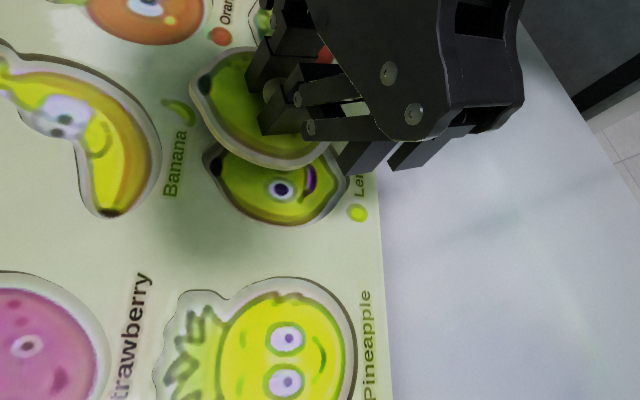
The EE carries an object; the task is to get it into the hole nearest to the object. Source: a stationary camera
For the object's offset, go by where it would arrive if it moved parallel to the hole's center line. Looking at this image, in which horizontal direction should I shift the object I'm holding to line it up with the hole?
To the right.
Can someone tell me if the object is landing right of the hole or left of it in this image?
It's landing left of it.
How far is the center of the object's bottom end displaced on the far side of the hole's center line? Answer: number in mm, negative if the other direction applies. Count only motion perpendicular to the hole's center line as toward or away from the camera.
13.6
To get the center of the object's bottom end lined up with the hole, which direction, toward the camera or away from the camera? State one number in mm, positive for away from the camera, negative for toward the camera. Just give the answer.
-13.6
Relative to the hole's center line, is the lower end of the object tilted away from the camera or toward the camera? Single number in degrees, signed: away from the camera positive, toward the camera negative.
1
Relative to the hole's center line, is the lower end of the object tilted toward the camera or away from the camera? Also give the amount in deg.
Away, 1 degree
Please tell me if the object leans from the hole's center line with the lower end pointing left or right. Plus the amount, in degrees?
Left, 8 degrees
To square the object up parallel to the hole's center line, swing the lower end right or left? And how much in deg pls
Right, 8 degrees
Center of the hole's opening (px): [281, 166]
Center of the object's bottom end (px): [269, 109]
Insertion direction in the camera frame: [-0.35, 0.37, 0.86]
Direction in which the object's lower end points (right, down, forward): [-0.47, 0.30, 0.83]
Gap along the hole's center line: 11.2 mm
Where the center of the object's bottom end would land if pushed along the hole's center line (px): [263, 125]
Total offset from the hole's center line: 19.0 mm
